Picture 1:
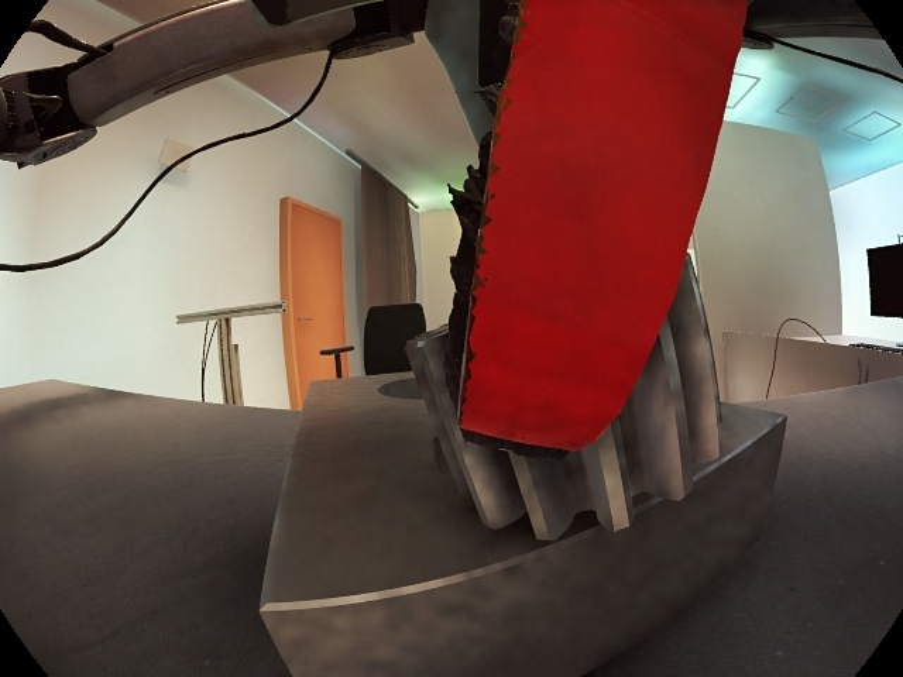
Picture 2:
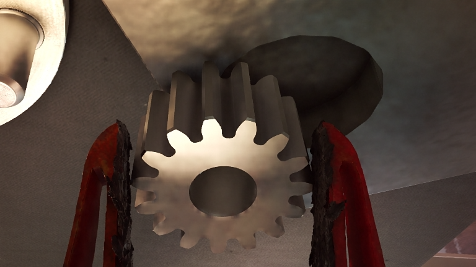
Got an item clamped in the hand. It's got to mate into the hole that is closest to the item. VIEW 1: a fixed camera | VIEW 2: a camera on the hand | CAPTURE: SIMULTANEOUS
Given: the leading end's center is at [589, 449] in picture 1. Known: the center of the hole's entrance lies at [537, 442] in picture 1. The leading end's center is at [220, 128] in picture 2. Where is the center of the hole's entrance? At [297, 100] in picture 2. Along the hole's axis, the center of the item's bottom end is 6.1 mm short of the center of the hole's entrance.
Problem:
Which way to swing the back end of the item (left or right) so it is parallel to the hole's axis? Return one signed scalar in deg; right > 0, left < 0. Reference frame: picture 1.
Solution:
+15
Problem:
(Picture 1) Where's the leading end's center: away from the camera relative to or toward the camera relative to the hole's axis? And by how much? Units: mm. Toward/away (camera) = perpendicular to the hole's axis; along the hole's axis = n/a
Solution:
Toward, 19.2 mm
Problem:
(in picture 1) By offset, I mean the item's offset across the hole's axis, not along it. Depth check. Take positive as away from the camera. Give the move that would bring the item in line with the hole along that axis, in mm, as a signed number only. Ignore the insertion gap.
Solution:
+19.2
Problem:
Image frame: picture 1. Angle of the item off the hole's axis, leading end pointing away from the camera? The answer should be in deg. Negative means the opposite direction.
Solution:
+6
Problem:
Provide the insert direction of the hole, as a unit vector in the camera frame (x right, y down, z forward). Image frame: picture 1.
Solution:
[0.06, 1.00, 0.07]
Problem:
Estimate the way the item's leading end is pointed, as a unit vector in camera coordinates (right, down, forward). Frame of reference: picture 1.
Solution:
[0.33, 0.94, 0.08]
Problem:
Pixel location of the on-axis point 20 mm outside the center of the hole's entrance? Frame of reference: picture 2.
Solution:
[308, 160]
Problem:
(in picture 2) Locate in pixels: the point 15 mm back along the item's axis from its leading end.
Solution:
[222, 164]
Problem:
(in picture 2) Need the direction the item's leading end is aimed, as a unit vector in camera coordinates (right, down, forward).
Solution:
[-0.05, -0.59, 0.81]
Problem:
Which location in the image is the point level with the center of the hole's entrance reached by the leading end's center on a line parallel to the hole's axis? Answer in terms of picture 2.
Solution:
[219, 111]
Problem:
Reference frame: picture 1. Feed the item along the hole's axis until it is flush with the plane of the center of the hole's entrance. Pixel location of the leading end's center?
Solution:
[587, 483]
